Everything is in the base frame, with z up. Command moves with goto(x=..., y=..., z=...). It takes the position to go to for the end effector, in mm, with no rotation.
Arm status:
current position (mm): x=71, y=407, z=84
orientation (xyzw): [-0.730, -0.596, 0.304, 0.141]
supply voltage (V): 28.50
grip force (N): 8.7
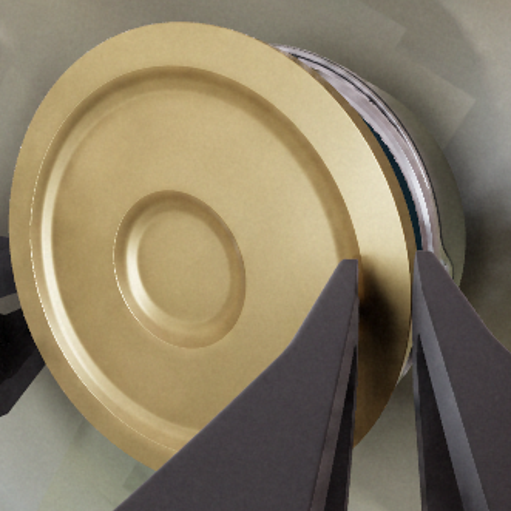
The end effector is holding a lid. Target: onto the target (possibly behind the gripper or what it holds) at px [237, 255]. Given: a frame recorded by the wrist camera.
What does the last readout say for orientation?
[-0.730, -0.596, 0.304, 0.141]
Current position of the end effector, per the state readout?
x=71, y=407, z=84
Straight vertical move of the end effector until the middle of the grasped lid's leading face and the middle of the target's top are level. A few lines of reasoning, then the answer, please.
Now at x=71, y=407, z=84
Move by x=0, y=0, z=-22
x: 71 + 0 = 71
y: 407 + 0 = 407
z: 84 - 22 = 62
Final answer: goto(x=71, y=407, z=62)
